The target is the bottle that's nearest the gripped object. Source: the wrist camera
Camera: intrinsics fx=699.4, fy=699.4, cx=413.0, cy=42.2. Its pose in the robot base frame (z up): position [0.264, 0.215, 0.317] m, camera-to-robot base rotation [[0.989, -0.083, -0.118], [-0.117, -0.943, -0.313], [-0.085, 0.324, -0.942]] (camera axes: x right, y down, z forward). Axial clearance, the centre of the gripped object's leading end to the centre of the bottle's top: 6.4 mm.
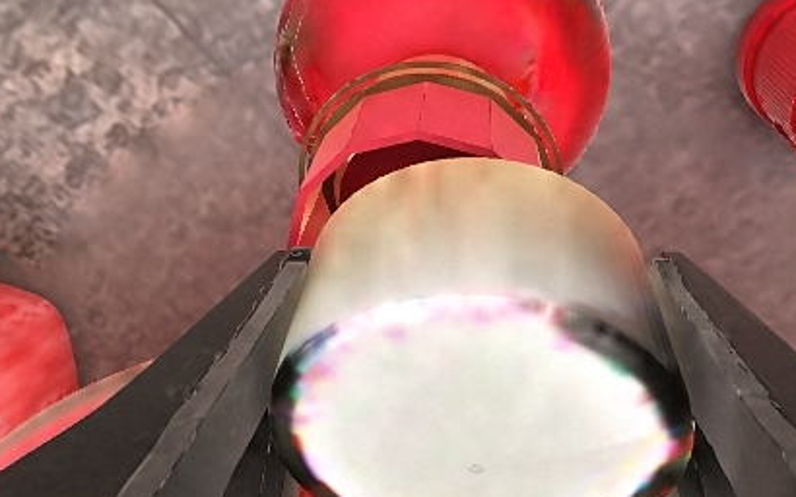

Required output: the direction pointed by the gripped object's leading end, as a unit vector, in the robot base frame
[0.01, 0.16, -0.99]
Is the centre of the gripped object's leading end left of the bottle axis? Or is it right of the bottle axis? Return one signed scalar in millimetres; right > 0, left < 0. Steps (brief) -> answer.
Leading end at (474, 287), bottle at (421, 255)
Gap along the axis ≈ 6.4 mm
Pushed straight on, it lands at (474, 258)
Its miss has a component of 53.7 px right
Scale that way ≈ 6.84 px/mm
Offset = 53.7 / 6.84 = 7.9 mm
Answer: 7.9
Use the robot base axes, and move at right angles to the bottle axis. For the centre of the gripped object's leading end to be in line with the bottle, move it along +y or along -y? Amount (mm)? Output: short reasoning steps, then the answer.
Move right ≈ -7.8 mm, along [0.99, -0.15, 0.00]
Move farther from the camera ≈ 0.2 mm, along [-0.15, -0.99, 0.00]
y: -7.8 × -0.15 + 0.2 × -0.99 = 1.0 mm
Answer: +y, 1.0 mm
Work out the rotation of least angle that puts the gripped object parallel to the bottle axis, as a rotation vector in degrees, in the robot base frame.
[-9, 1, 0]
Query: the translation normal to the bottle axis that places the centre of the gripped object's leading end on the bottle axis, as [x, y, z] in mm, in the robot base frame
[-7.8, 1.0, 0.0]
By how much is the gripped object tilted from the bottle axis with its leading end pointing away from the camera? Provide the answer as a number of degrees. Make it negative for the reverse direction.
-9
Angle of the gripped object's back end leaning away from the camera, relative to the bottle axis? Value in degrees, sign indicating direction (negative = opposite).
9
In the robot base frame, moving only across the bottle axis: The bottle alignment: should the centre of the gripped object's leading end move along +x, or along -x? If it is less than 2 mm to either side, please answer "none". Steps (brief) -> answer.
Move right ≈ -7.8 mm, along [0.99, -0.15, 0.00]
Move farther from the camera ≈ 0.2 mm, along [-0.15, -0.99, 0.00]
x: -7.8 × 0.99 + 0.2 × -0.15 = -7.8 mm
Answer: -x
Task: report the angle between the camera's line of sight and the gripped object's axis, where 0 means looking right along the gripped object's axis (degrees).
48 deg
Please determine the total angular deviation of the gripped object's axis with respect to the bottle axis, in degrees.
9 deg
